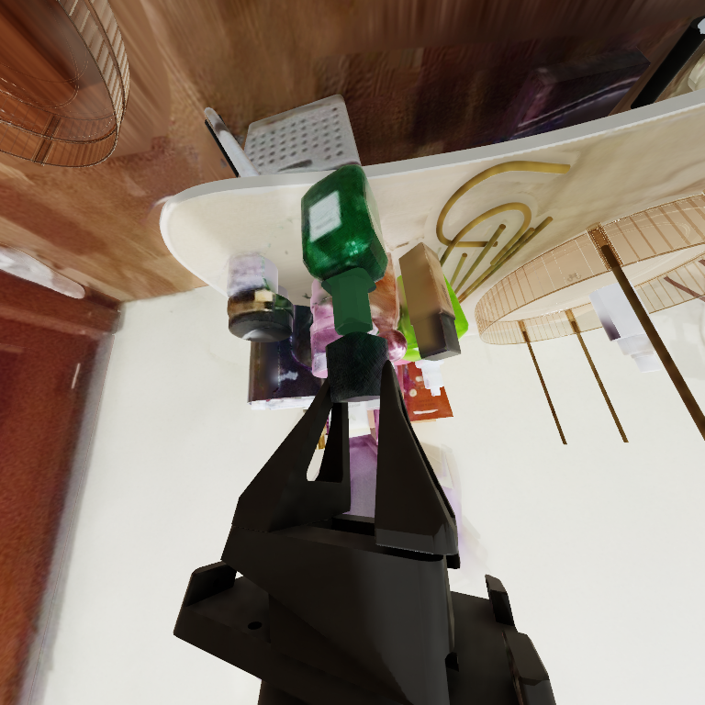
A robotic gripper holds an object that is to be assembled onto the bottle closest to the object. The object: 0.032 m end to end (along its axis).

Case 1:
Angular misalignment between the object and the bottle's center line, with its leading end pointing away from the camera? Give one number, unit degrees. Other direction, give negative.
1.0

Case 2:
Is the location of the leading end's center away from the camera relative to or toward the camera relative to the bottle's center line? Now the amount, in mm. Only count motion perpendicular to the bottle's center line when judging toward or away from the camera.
Toward, 0.1 mm

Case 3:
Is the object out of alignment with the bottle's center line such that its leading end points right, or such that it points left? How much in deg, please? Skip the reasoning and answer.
Right, 0.8 degrees

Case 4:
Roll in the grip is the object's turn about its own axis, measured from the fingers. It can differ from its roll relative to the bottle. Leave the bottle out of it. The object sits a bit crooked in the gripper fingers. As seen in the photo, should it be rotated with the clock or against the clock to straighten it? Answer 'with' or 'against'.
with

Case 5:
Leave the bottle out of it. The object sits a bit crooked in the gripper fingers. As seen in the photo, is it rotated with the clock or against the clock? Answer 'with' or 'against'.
against

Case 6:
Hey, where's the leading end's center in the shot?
(356, 344)

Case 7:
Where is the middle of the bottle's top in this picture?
(354, 329)

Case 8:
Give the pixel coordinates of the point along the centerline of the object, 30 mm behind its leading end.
(361, 395)

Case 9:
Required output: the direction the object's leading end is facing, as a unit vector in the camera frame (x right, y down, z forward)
[-0.09, -0.95, 0.30]

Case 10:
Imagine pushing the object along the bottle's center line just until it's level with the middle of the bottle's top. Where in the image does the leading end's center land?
(354, 329)

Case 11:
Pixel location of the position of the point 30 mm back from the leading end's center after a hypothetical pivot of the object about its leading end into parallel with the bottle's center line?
(361, 395)

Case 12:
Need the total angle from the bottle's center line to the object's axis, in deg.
1.3 degrees
